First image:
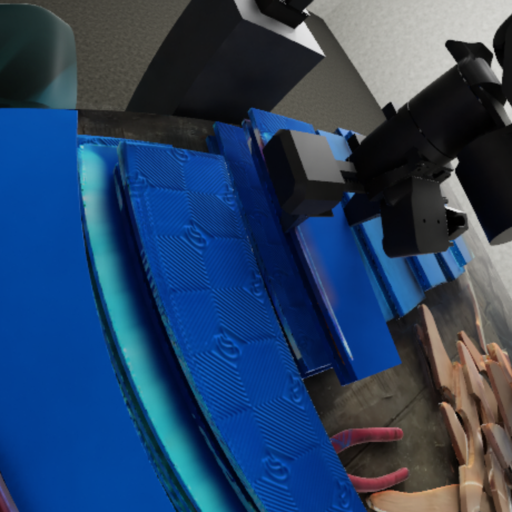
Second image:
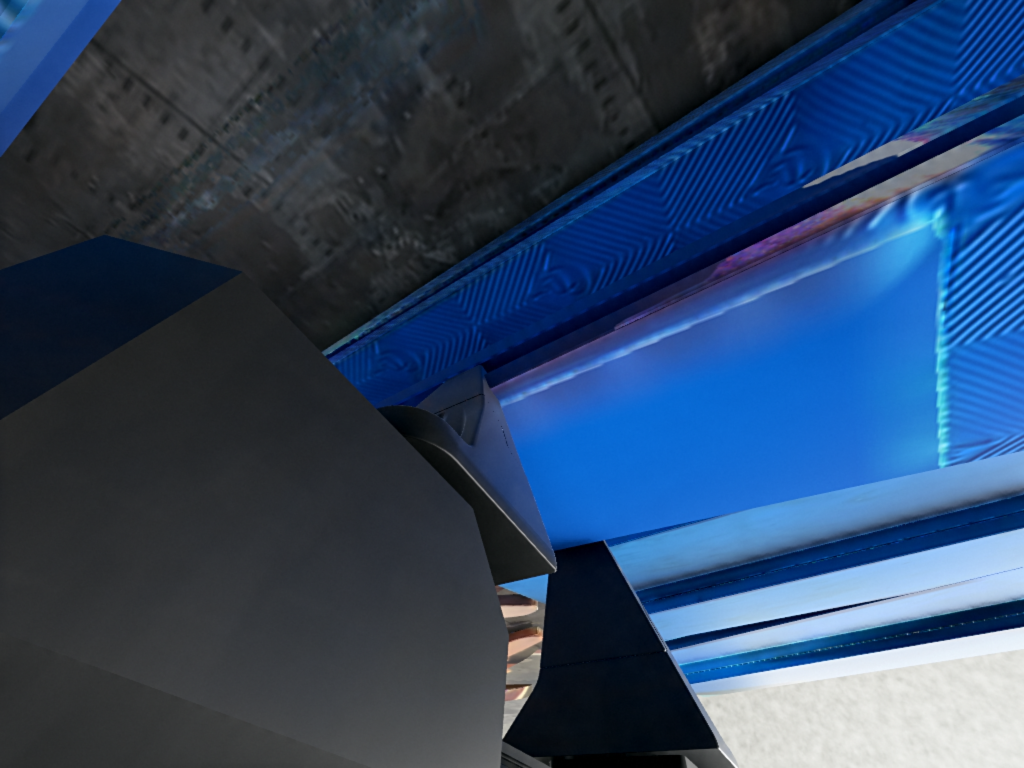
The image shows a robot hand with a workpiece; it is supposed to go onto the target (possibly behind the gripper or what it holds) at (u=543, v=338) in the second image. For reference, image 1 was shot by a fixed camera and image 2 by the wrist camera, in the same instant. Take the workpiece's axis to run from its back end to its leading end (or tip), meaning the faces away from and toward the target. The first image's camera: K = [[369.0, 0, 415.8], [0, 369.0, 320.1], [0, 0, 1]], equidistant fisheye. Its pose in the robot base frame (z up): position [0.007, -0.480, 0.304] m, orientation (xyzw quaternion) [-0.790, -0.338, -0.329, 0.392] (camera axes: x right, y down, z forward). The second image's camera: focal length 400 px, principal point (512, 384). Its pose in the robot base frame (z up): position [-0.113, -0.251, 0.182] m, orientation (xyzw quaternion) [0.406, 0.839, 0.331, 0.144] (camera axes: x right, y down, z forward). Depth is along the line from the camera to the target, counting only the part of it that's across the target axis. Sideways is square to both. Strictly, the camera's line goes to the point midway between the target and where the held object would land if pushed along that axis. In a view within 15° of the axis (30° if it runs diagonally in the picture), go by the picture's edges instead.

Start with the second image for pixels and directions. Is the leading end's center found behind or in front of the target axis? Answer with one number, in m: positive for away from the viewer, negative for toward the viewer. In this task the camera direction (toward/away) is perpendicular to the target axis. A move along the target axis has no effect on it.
0.0202
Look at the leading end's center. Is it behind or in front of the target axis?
Behind
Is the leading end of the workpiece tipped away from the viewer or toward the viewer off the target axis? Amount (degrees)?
Away, 5.0°
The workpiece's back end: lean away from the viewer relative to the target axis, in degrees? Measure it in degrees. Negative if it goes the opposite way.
-5.0
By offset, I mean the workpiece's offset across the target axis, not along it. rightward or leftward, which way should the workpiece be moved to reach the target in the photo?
rightward
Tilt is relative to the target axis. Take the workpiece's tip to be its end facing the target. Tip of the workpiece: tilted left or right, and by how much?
Right by 5.2°
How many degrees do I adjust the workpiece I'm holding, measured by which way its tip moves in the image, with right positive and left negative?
-5.2°
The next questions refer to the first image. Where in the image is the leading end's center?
(305, 238)
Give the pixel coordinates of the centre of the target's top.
(275, 229)
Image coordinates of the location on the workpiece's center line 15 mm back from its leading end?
(314, 231)
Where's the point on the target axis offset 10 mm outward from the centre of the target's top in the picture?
(280, 223)
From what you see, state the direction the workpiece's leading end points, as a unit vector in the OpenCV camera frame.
[-0.74, 0.34, 0.58]
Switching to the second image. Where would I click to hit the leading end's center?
(493, 431)
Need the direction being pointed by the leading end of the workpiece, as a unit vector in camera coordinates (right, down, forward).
[0.07, -0.61, 0.79]
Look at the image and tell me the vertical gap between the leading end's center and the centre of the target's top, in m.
0.0249 m
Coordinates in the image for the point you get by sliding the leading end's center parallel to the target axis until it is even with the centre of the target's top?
(493, 383)
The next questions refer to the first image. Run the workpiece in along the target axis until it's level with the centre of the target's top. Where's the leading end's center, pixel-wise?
(290, 251)
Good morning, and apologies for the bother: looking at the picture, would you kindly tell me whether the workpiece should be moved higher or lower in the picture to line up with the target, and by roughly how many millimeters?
Higher, by 27.6 mm
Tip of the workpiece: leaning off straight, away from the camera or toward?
Away
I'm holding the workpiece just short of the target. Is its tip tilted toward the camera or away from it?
Away from the camera.
